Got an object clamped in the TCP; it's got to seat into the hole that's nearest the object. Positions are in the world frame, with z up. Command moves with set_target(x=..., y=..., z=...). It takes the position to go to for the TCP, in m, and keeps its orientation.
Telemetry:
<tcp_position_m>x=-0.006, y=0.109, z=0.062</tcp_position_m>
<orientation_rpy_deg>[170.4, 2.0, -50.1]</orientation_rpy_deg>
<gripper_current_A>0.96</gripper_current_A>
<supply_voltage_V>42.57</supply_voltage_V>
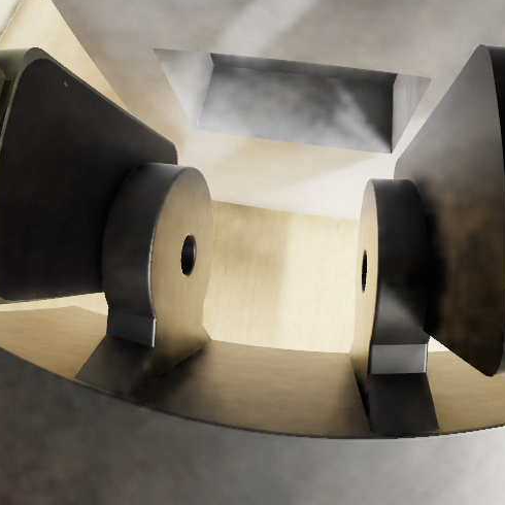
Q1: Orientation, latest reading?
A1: [170.4, 2.0, -50.1]
